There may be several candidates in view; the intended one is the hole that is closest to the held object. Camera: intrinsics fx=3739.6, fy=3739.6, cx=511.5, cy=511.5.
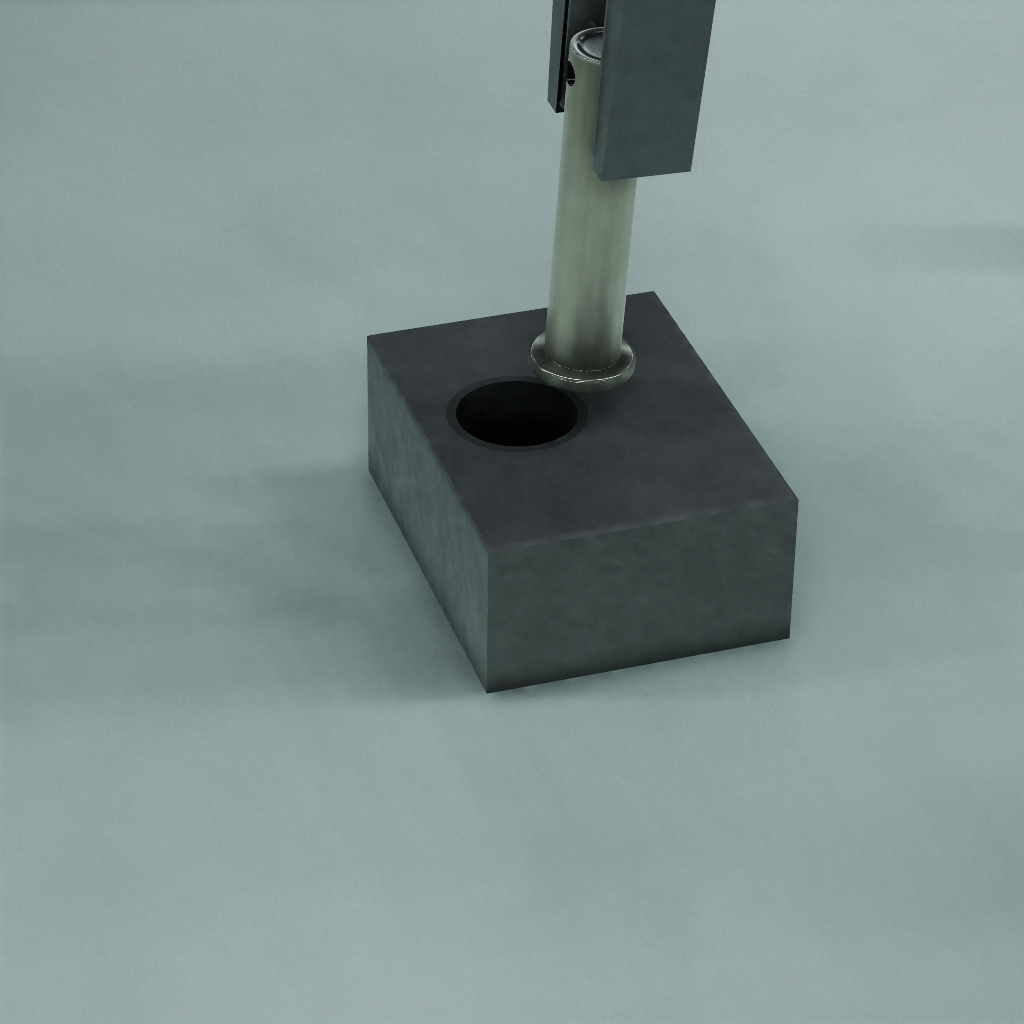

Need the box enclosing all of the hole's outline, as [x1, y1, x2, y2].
[456, 381, 577, 446]
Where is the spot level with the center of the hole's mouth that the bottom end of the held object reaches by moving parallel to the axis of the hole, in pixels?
(580, 404)
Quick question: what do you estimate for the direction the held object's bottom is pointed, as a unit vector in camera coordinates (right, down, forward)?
[-0.06, 0.82, 0.57]
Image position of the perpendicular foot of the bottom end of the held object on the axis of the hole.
(517, 373)
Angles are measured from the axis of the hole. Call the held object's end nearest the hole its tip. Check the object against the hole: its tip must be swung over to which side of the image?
Right
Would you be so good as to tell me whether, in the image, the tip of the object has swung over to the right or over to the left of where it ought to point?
It has swung 3.0° over to the left.
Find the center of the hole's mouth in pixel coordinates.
(517, 413)
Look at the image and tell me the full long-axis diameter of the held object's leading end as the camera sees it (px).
107 px
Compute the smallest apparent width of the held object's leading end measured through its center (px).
58 px
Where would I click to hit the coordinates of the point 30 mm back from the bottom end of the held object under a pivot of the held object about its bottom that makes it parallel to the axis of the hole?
(585, 215)
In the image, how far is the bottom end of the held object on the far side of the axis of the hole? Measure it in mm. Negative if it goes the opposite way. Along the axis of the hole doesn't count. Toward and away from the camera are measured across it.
3.4
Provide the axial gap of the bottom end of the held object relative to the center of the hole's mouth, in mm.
8.3 mm
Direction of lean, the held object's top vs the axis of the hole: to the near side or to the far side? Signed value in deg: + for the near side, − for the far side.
1.2
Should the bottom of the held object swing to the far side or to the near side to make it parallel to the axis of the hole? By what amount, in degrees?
near side, 1.2°
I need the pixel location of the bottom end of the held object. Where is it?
(581, 364)
